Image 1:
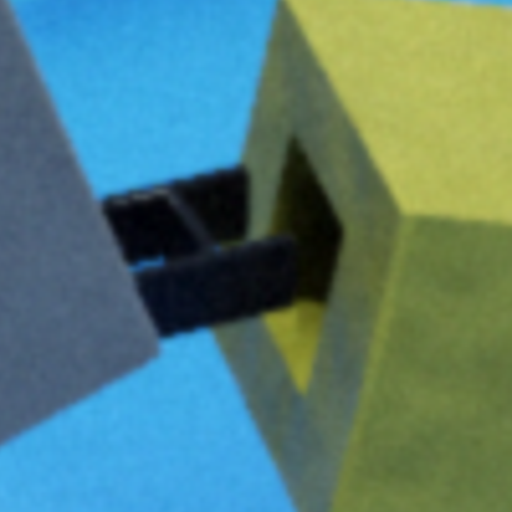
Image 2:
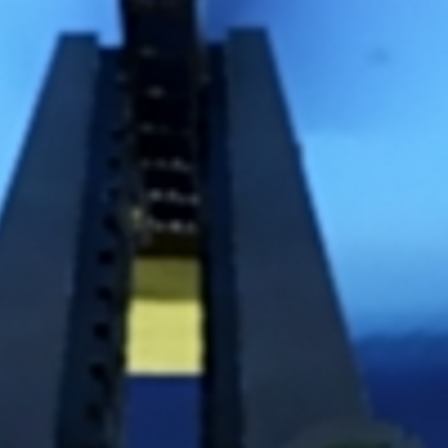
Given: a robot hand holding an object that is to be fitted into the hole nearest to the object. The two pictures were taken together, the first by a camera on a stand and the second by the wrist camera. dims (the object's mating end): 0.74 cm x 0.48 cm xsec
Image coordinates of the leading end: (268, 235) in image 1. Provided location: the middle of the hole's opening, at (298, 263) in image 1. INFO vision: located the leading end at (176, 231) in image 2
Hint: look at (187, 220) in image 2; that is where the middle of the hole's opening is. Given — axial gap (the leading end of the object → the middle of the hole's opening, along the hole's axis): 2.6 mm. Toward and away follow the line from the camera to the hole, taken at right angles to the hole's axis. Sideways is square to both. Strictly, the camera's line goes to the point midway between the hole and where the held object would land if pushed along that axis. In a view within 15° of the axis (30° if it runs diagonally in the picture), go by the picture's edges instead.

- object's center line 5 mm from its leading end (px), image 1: (183, 255)
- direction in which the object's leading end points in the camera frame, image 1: [0.95, -0.22, 0.20]
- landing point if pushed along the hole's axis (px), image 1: (314, 239)
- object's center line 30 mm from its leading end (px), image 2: (165, 66)
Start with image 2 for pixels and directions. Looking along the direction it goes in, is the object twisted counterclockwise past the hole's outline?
No.
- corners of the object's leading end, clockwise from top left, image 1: (243, 161), (296, 239), (294, 309), (241, 230)
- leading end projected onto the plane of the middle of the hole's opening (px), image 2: (173, 238)
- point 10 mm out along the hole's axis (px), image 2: (201, 193)
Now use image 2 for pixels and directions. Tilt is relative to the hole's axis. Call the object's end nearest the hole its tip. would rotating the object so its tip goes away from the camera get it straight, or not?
yes
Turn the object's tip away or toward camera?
away
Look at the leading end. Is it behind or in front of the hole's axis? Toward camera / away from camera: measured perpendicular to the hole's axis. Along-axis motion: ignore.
in front
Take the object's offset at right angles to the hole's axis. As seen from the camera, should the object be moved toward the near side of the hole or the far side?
far
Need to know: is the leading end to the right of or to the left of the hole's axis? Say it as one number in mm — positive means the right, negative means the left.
-0.5
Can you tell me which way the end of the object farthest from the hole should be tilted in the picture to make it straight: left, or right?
Right
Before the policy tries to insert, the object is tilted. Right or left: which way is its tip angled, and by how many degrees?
Right, 16 degrees
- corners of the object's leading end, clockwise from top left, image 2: (148, 211), (211, 218), (205, 252), (141, 245)
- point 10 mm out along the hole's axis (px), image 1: (121, 245)
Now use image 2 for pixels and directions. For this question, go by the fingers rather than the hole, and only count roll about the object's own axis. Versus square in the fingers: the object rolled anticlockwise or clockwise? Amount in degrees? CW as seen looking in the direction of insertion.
clockwise, 9 deg
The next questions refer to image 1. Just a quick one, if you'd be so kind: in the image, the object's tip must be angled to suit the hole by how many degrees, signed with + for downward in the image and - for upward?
+18°
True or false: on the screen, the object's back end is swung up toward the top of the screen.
False
